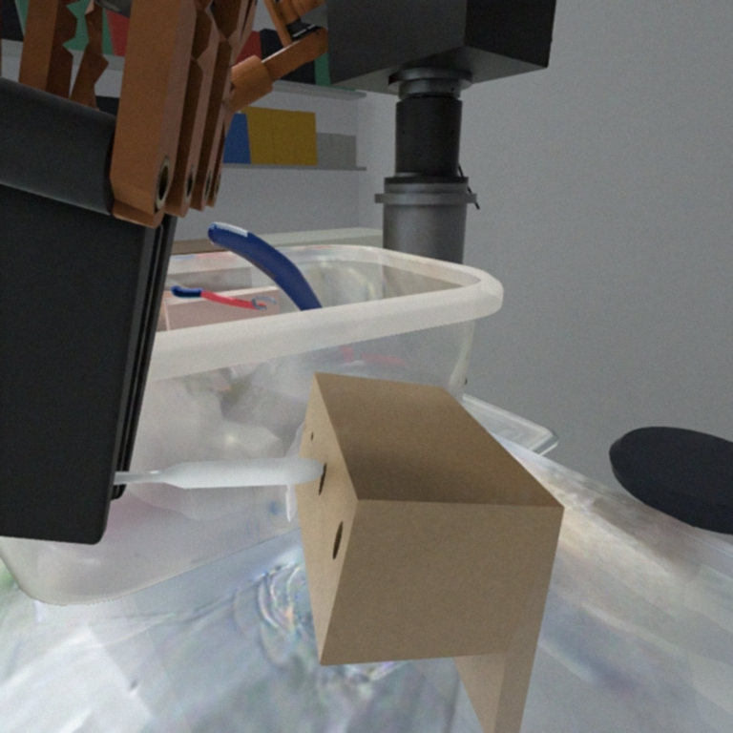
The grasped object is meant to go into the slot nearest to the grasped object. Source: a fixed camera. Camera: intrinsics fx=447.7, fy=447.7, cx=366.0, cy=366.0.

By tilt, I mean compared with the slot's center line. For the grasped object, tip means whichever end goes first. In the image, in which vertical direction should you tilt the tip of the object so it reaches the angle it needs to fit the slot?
Down

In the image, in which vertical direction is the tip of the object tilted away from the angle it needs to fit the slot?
Up

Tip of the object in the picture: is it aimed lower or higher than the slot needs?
higher

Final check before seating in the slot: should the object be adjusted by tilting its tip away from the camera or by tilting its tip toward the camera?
It should be adjusted by tilting its tip 5.3° away from the camera.

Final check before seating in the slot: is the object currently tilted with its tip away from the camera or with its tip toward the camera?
It is tilted with its tip 5.3° toward the camera.

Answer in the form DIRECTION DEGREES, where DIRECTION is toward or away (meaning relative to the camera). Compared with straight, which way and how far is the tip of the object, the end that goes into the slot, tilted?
toward 5.3

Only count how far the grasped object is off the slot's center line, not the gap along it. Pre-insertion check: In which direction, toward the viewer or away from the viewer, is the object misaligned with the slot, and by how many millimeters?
Toward the viewer, 2 mm

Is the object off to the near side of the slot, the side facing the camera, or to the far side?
near

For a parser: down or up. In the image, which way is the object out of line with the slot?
up
